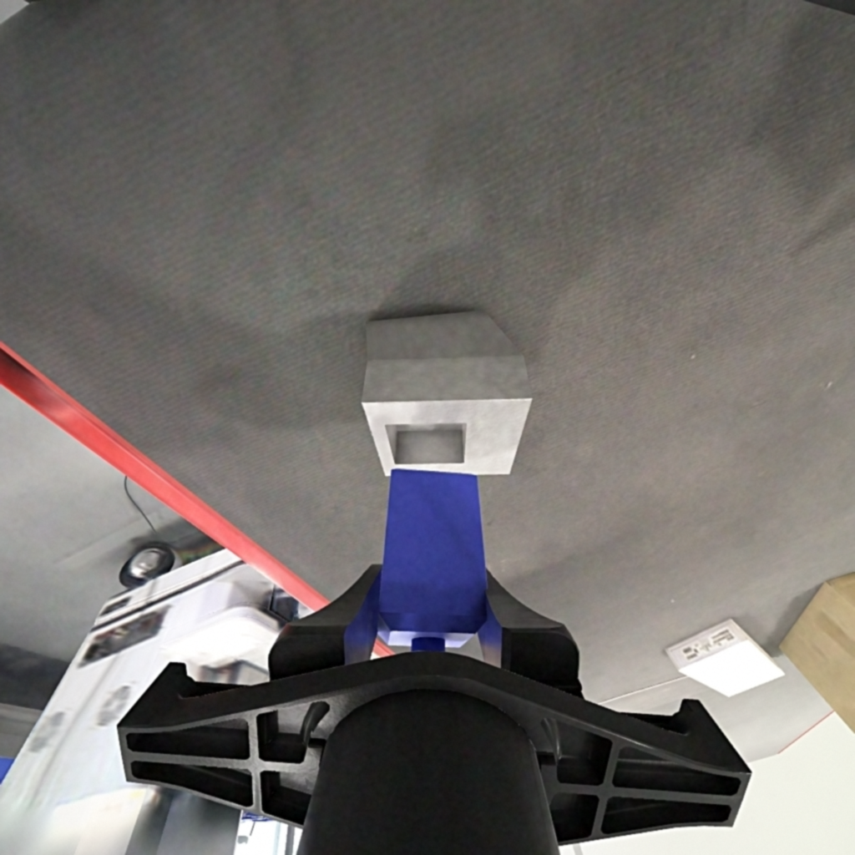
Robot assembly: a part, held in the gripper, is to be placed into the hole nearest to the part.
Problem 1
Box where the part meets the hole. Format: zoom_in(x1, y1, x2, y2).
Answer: zoom_in(250, 310, 640, 700)
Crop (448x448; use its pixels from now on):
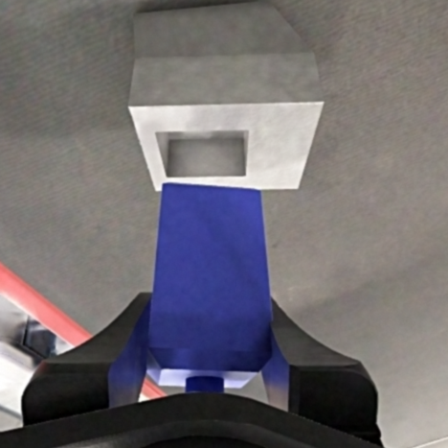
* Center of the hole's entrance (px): (203, 155)
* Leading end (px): (206, 207)
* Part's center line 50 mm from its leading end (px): (205, 311)
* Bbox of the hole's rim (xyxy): [154, 129, 249, 177]
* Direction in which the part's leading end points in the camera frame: [0.01, -0.77, 0.64]
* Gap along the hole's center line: 31 mm
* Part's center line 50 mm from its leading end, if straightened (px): (205, 314)
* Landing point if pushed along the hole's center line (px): (206, 154)

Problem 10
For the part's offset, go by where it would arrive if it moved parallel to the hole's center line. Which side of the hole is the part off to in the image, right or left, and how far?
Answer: Right, 1 mm

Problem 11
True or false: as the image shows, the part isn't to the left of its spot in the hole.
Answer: True

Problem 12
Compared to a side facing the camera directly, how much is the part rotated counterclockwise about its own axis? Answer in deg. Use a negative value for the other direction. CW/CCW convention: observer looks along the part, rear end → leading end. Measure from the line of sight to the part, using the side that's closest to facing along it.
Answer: -6.9

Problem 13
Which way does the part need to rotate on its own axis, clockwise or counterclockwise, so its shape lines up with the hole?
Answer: Counterclockwise

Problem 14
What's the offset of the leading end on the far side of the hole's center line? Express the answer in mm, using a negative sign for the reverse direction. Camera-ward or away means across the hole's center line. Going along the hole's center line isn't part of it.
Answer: -2

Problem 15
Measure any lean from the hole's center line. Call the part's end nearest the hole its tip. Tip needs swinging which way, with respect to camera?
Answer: Toward the camera.

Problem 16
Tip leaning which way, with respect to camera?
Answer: Away from the camera.

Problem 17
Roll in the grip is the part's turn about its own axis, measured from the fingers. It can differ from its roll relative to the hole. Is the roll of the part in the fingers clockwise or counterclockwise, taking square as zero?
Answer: Clockwise
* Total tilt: 5.0 deg
